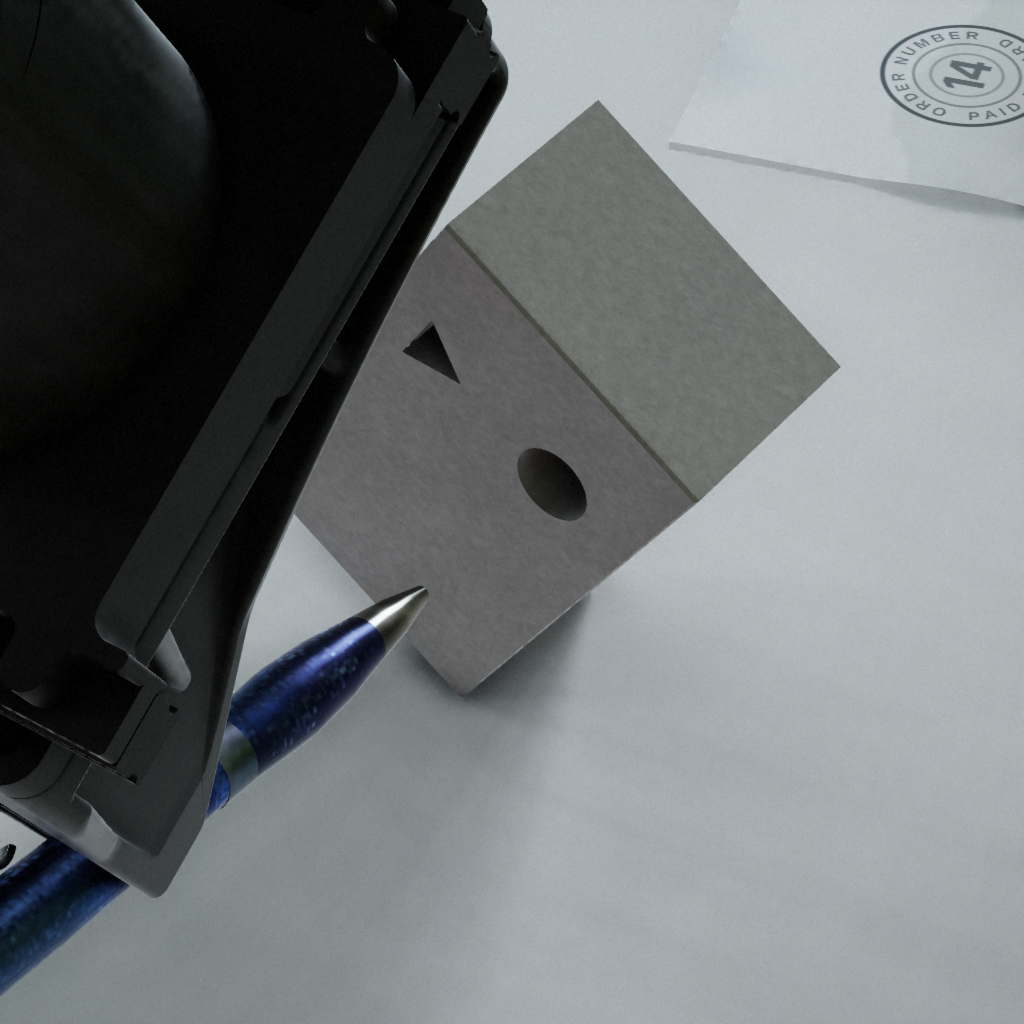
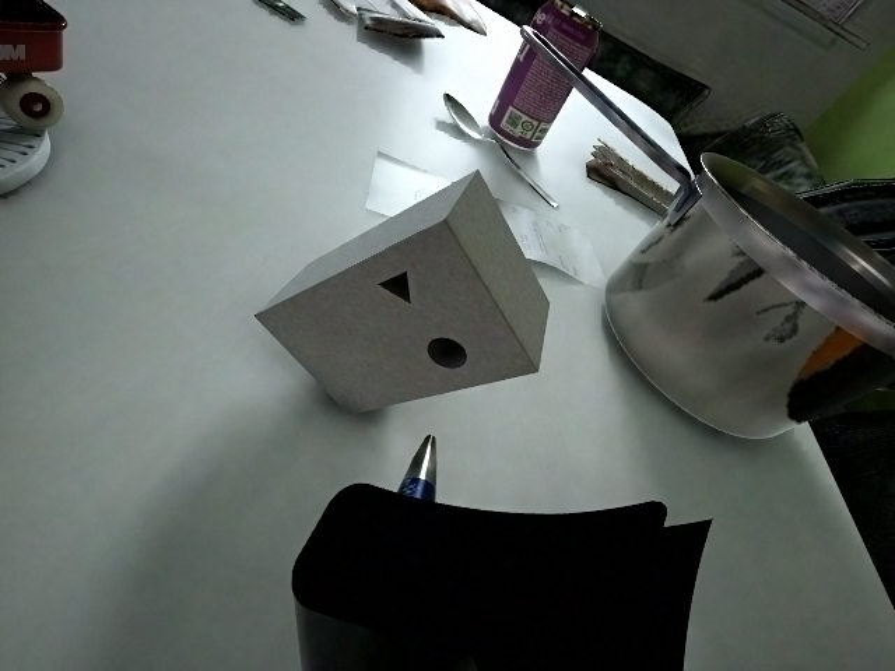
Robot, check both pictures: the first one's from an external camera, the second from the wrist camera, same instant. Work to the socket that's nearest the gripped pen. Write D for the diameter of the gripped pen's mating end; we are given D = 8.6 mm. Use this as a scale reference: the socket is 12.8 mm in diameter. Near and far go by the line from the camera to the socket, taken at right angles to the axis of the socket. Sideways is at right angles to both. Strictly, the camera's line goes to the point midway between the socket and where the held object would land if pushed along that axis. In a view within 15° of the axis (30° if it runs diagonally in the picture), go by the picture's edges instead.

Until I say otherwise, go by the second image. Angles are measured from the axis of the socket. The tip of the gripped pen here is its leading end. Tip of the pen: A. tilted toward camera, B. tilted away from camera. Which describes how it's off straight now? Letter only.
B
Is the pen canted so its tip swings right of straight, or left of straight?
Left
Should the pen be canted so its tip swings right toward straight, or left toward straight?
Right
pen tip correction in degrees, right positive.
5
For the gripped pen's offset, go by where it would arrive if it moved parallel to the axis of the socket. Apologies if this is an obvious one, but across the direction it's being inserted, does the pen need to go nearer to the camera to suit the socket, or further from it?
further
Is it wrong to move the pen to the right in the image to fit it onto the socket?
Yes
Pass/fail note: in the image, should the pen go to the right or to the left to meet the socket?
To the left
